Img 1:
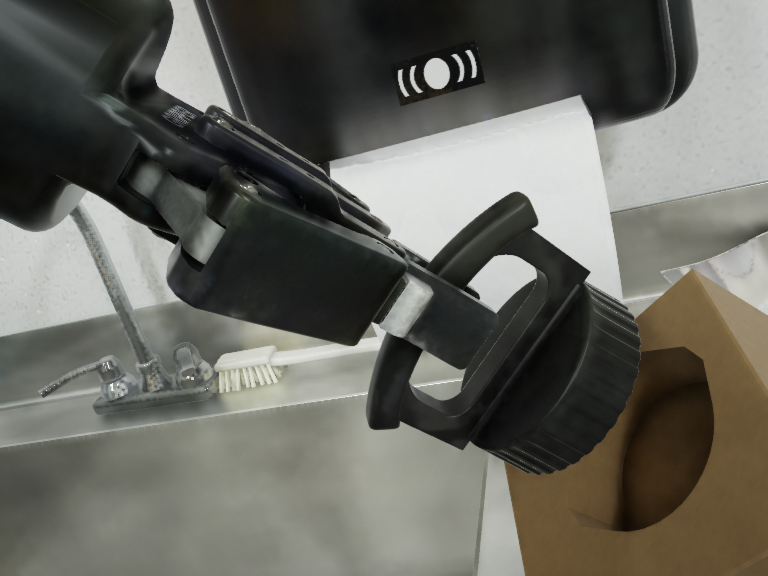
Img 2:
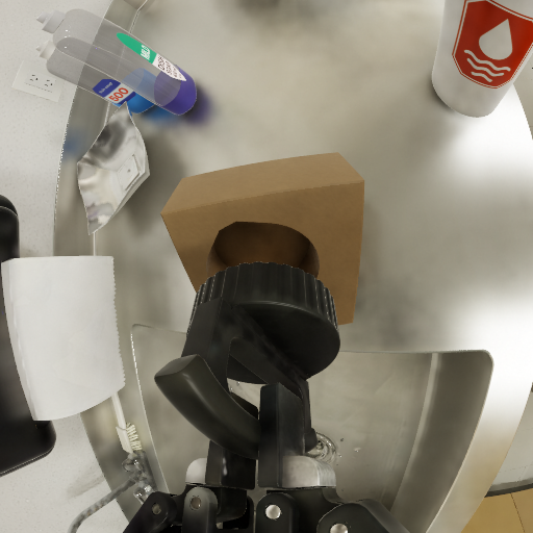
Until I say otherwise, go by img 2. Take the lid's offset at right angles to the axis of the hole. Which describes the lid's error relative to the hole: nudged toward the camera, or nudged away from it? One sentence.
It's nudged toward the camera.

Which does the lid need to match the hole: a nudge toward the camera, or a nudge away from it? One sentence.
It needs a nudge away from the camera.

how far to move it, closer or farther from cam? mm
farther, 9.5 mm

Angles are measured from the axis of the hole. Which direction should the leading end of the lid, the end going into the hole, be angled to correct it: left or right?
left

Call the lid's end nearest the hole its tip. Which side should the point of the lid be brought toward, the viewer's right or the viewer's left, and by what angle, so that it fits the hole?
The viewer's left, 4°

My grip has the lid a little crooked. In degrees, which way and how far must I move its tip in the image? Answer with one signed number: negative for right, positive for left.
4°
